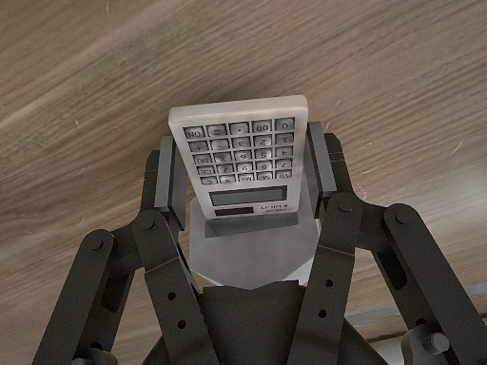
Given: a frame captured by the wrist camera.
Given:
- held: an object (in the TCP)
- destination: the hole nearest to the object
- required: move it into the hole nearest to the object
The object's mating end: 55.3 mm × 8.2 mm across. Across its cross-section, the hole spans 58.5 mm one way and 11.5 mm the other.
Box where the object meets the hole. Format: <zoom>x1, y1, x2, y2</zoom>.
<zoom>150, 40, 390, 280</zoom>
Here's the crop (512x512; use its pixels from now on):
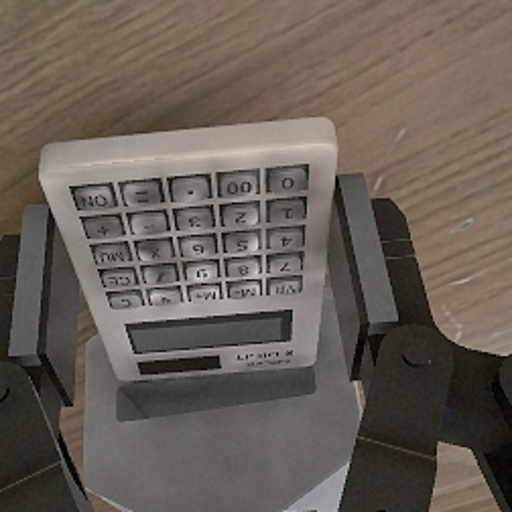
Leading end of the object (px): (215, 363)
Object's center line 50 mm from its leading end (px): (200, 259)
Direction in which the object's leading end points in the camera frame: [0.08, 0.53, 0.84]
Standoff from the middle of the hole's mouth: 8 mm
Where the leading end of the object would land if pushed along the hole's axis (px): (221, 373)
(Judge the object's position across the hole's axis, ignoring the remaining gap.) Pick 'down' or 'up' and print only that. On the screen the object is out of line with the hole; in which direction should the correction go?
down
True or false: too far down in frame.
False
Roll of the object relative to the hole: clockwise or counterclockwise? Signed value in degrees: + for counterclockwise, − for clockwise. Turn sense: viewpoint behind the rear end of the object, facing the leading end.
+0.3
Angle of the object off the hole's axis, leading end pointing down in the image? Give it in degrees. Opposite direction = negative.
+3.6
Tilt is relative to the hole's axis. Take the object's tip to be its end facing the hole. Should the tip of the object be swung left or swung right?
It should be swung right.
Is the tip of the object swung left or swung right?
It's swung left.
